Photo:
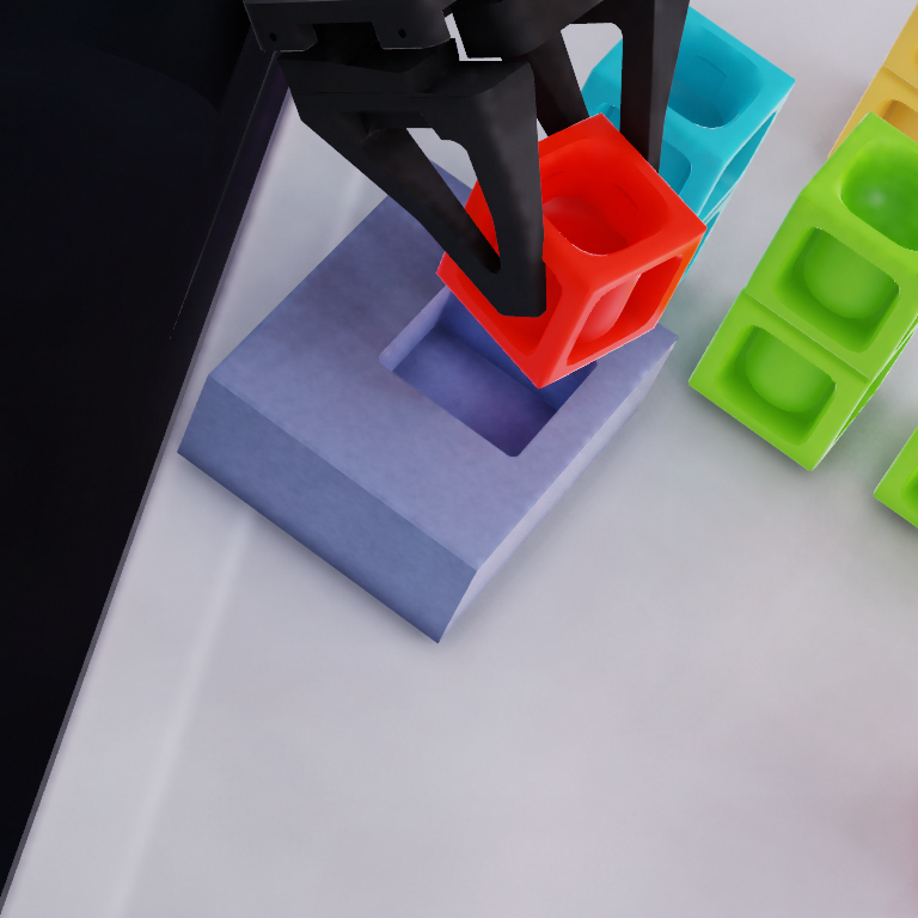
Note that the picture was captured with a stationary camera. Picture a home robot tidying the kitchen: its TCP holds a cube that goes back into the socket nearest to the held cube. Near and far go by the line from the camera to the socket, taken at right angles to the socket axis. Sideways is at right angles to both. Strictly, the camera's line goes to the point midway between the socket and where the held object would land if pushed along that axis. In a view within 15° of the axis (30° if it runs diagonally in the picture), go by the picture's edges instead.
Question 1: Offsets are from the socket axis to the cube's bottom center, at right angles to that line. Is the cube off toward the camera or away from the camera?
away from the camera

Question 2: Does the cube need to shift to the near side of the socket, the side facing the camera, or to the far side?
near

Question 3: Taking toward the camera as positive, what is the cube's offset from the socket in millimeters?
-6 mm

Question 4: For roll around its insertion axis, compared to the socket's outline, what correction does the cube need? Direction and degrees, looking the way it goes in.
Counterclockwise 17°

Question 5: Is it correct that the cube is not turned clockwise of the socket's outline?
No

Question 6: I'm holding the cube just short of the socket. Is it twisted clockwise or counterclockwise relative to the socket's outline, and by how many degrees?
Clockwise, 17 degrees.

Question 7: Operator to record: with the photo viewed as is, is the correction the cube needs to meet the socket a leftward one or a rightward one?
Leftward
